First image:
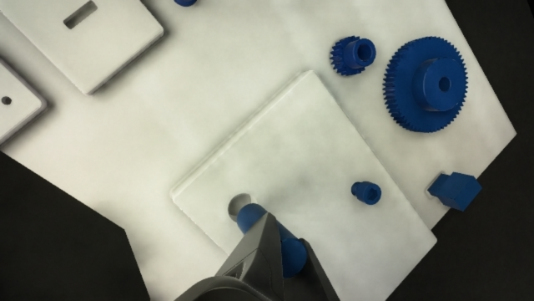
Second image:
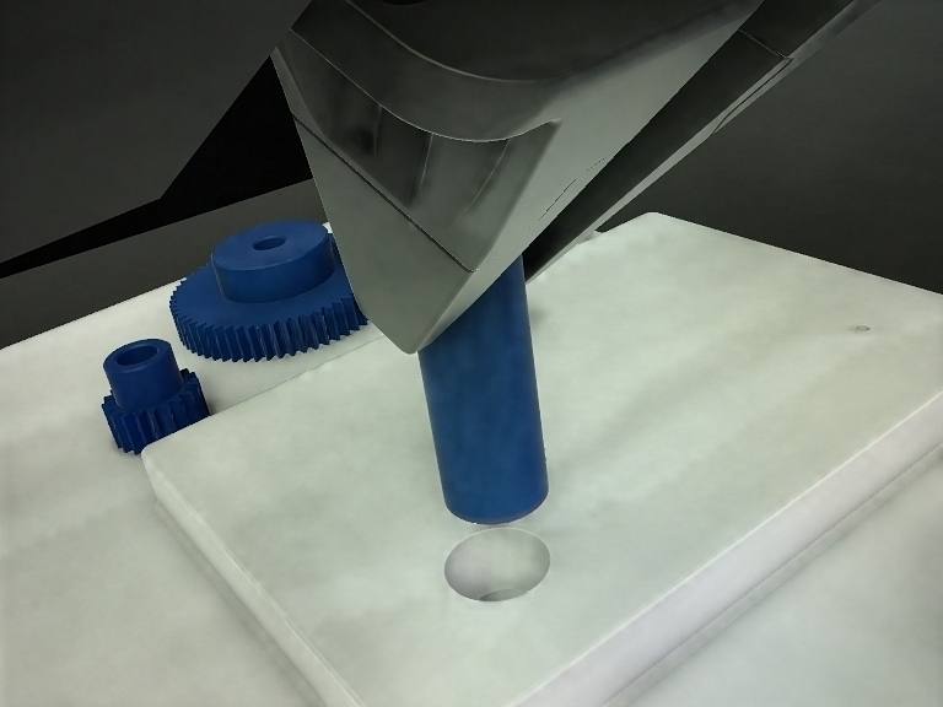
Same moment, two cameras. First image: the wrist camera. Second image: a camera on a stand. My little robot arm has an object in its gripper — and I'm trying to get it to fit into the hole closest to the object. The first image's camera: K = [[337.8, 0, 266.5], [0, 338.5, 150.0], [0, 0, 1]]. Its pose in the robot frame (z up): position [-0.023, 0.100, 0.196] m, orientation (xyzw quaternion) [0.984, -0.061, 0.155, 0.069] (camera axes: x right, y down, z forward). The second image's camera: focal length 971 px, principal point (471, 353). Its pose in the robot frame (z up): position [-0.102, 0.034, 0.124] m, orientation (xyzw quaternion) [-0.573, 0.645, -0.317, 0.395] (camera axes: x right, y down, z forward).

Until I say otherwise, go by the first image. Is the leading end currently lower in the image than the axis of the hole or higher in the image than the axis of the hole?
lower

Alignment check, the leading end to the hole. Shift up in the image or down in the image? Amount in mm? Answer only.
2 mm up

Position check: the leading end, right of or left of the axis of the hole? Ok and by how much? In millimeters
1 mm right

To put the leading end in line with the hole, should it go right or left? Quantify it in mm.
1 mm left

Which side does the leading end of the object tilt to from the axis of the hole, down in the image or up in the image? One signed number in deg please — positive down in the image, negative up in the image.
-1

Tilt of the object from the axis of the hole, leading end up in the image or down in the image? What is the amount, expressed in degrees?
1 deg up

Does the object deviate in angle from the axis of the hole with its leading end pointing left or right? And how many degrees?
1 deg left

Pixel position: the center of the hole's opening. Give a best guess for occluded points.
(243, 208)

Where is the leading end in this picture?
(251, 218)

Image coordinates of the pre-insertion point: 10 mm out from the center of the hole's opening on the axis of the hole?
(247, 213)

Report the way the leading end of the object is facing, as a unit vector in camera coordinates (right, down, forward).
[-0.33, -0.13, 0.93]

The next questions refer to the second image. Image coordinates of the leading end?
(496, 493)

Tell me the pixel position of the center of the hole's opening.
(497, 562)

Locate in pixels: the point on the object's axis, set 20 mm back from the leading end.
(479, 381)

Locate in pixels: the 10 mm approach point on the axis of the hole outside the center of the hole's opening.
(488, 513)

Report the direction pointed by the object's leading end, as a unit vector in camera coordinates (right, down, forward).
[0.13, 0.87, 0.47]

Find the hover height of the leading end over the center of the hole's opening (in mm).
13

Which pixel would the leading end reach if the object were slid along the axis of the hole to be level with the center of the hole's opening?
(507, 556)

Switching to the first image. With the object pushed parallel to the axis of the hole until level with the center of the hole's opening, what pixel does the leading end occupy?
(245, 211)

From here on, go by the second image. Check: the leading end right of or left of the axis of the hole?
right
